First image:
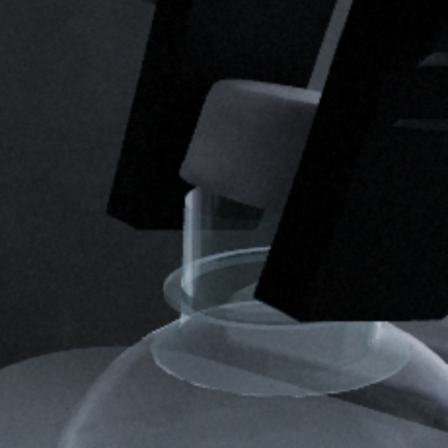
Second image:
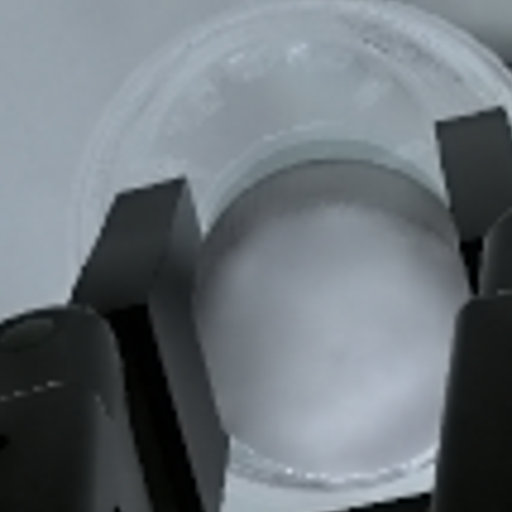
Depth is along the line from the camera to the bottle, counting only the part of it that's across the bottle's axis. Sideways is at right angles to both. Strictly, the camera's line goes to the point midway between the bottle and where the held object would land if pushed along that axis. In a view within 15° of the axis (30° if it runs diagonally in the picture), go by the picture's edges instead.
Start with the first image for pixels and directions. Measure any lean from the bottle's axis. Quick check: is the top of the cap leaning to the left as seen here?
No.
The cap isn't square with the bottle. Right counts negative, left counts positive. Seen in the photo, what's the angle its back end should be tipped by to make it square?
16°
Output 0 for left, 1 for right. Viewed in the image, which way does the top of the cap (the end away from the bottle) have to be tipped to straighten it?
0
